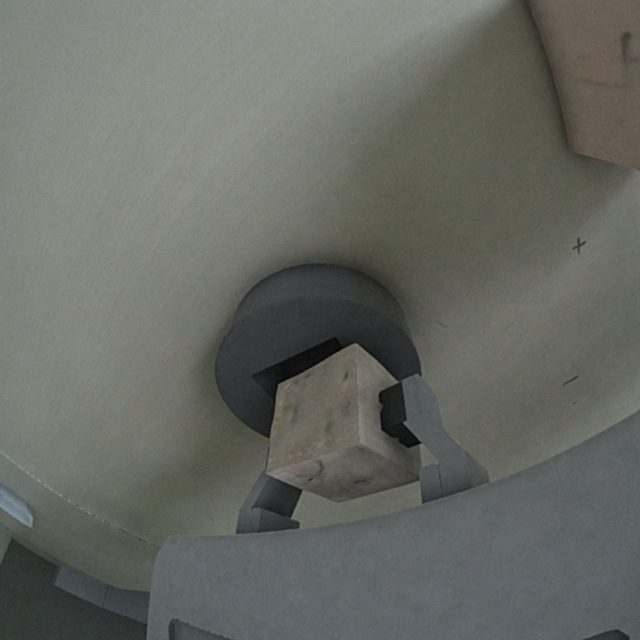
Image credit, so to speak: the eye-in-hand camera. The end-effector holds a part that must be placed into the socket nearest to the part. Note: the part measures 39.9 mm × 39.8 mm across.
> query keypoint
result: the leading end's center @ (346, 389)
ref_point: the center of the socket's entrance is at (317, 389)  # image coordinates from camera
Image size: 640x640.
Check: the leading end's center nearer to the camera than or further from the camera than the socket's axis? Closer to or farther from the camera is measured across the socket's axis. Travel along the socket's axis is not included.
Nearer

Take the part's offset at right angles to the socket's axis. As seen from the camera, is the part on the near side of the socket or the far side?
near

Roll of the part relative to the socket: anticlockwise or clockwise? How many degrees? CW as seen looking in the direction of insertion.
Anticlockwise, 10 deg

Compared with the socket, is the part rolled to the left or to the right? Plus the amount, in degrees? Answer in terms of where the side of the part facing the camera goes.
Left, 10 deg

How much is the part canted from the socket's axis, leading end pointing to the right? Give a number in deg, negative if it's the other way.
1

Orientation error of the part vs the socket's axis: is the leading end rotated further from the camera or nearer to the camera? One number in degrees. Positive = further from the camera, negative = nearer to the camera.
-8

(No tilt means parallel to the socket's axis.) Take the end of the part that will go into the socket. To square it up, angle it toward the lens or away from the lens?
Away from the lens

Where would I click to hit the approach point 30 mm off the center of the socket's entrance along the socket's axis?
(314, 443)

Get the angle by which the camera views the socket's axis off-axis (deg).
45 deg

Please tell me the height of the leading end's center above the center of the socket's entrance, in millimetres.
8.1 mm

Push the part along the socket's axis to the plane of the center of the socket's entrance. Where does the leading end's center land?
(345, 375)
